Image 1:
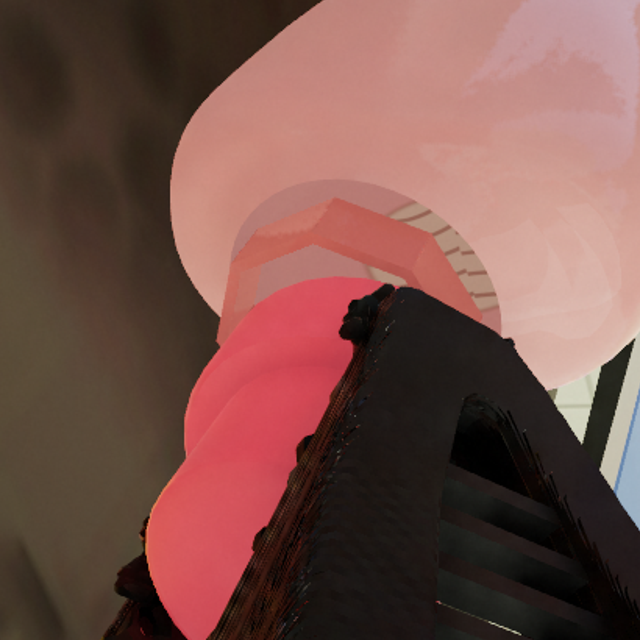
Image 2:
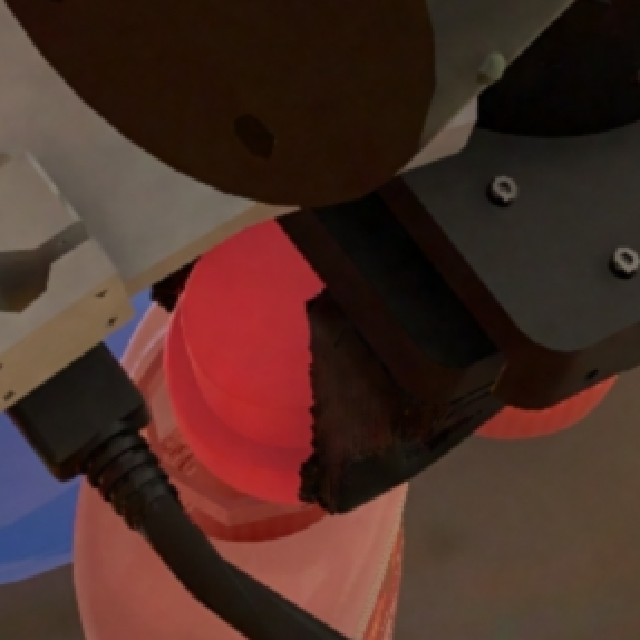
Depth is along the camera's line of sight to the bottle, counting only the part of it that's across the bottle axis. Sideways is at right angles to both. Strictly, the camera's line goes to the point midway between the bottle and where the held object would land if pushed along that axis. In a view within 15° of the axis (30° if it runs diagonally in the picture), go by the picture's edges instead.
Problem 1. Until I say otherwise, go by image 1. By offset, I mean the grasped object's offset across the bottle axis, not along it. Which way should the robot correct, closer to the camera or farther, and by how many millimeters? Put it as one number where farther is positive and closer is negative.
-3.8 mm

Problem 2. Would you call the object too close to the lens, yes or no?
No

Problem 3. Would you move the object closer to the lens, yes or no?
Yes

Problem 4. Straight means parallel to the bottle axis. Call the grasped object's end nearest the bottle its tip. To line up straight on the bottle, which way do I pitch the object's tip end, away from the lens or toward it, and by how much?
Toward the lens, 5°

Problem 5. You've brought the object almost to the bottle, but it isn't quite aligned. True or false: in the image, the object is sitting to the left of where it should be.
False

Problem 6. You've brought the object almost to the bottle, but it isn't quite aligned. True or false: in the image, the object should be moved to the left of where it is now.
True
